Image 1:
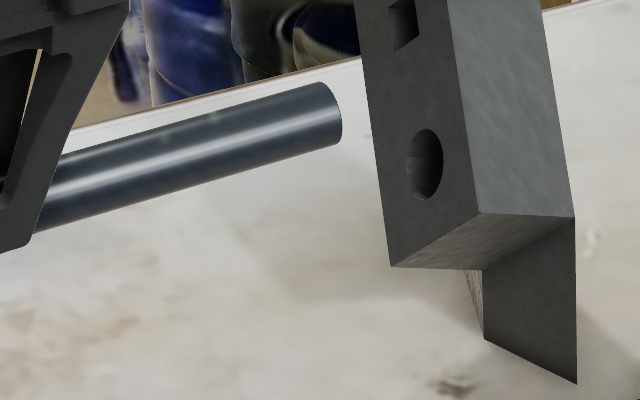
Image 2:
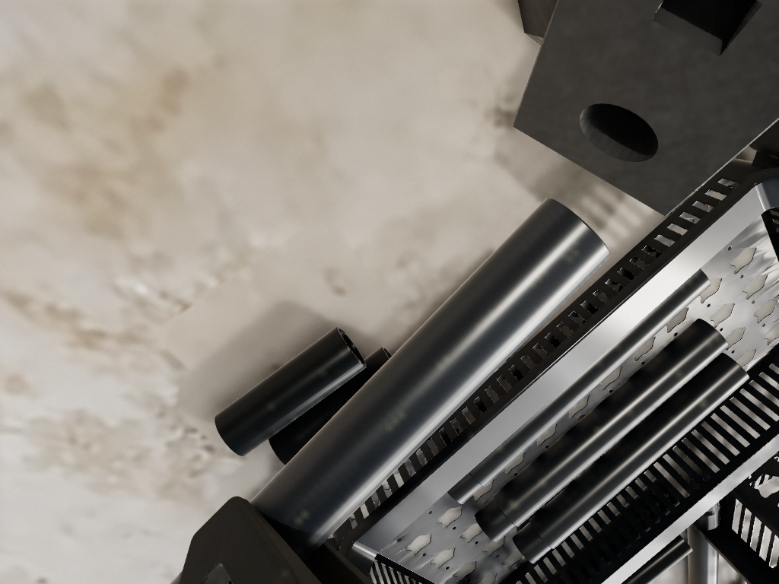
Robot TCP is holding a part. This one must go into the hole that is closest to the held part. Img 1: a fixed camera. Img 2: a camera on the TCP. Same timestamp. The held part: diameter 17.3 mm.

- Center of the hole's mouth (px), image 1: (424, 164)
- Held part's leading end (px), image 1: (327, 112)
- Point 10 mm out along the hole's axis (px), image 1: (392, 162)
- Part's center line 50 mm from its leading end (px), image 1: (155, 162)
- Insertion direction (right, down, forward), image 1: [0.87, 0.04, 0.49]
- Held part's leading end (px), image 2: (578, 226)
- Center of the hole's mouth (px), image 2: (617, 133)
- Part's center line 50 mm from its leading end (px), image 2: (407, 399)
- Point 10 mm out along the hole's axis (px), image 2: (596, 167)
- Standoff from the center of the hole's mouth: 30.3 mm
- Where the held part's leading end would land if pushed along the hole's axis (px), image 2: (649, 115)
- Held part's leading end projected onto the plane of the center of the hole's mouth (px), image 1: (424, 119)
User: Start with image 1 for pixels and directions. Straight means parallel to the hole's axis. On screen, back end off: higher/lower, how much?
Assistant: Lower, 18°
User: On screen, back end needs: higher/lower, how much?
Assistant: Higher, 18°
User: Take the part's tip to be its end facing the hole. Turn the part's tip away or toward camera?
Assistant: away
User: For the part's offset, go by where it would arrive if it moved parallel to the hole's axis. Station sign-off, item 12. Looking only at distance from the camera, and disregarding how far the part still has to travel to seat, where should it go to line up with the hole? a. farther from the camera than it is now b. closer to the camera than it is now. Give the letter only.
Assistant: b
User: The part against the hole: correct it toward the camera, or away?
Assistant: toward the camera
